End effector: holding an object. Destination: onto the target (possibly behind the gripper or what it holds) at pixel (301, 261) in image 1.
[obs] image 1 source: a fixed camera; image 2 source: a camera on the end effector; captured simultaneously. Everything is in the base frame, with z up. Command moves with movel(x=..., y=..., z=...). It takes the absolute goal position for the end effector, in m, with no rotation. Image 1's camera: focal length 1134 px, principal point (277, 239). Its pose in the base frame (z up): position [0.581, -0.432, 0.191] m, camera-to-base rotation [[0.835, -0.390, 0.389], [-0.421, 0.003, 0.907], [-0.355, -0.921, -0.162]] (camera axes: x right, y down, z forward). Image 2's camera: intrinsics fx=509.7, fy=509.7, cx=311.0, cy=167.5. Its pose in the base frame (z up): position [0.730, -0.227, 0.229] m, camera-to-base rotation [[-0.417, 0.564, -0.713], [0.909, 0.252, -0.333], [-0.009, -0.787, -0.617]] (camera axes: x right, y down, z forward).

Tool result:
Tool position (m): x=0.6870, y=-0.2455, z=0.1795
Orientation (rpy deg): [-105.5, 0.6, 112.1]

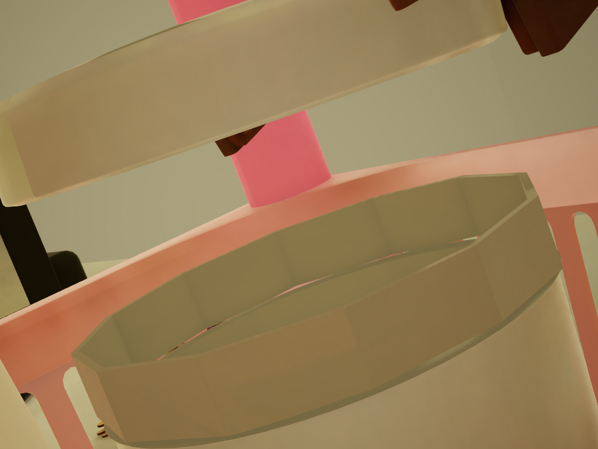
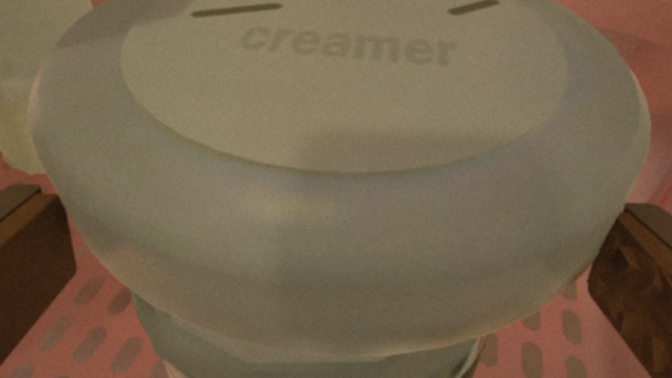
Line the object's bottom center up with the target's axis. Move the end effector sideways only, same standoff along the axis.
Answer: movel(x=0.6826, y=-0.2525, z=0.1795)

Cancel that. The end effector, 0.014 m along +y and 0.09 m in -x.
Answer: movel(x=0.5970, y=-0.2315, z=0.1795)

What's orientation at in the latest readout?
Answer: [-105.5, 0.6, 112.1]
